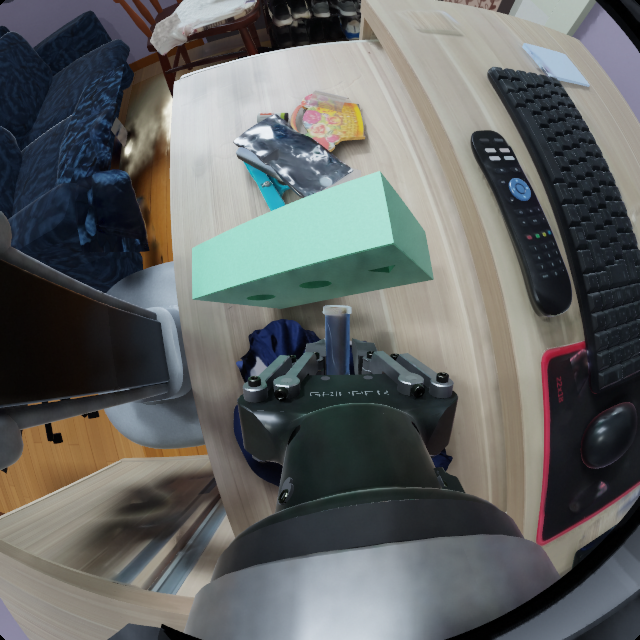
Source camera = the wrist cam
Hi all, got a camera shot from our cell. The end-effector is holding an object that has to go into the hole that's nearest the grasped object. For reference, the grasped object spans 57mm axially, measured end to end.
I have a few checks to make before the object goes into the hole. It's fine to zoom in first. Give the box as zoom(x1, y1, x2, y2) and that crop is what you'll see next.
zoom(260, 260, 400, 400)
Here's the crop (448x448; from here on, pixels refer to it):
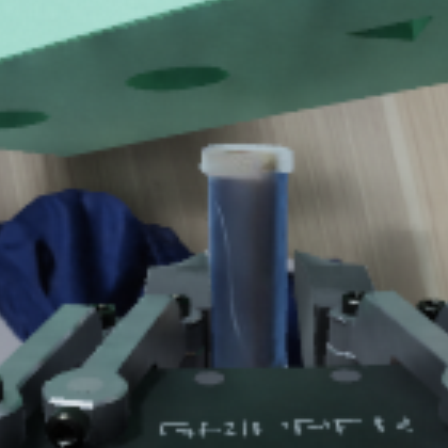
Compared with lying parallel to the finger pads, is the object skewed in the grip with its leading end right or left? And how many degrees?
Right, 1°
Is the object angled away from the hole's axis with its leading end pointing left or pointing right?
Right
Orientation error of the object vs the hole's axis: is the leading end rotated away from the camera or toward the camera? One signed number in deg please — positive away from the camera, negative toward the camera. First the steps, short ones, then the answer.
If it were straight, the object would be seen about 82° from end-on
It's seen about 94° from end-on
Its rear end leans 94 - 82 = 12° away from the camera, so its leading end points toward the camera
Answer: -12
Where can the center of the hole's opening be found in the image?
(177, 79)
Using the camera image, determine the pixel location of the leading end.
(246, 147)
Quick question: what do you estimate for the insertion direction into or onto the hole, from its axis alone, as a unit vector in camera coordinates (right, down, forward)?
[-0.10, -0.99, 0.10]
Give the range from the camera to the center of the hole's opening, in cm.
22.2 cm
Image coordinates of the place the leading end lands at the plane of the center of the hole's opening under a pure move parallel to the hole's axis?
(238, 76)
